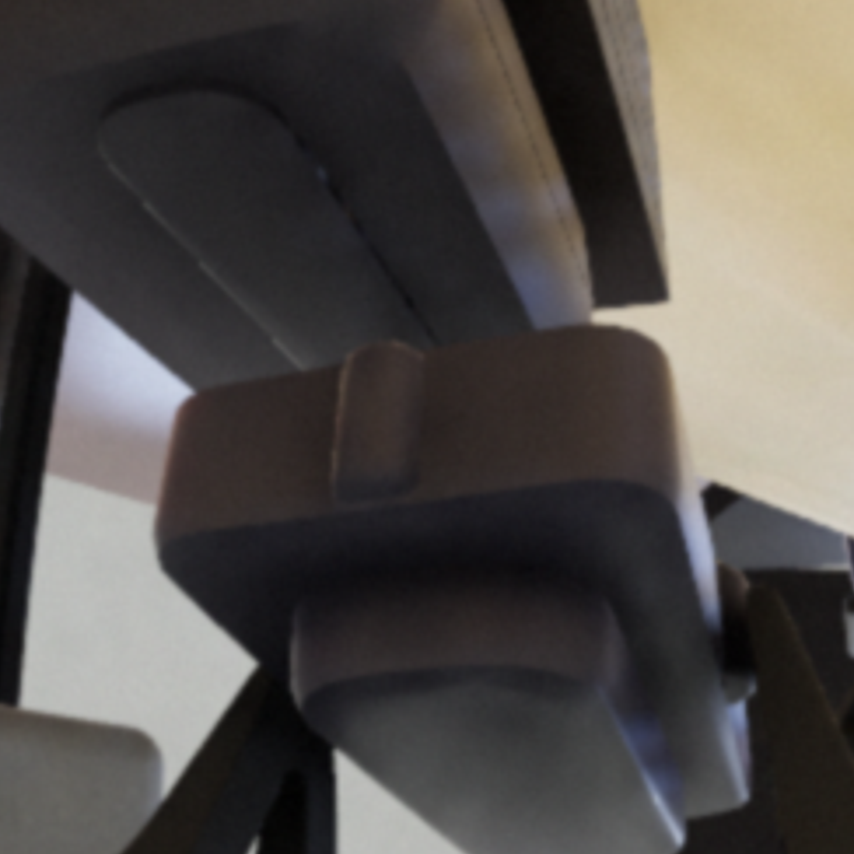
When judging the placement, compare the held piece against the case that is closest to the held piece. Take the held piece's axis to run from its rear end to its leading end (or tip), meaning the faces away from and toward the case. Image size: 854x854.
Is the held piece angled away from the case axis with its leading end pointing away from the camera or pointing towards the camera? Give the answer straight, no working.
away
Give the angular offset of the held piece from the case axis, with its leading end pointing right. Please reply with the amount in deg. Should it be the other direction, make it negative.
1
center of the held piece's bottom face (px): (522, 605)
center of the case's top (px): (321, 313)
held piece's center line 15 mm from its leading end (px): (524, 718)
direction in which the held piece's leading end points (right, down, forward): [-0.02, -0.80, 0.60]
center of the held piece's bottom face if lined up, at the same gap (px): (304, 605)
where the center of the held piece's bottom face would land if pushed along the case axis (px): (519, 311)
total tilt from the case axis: 14°
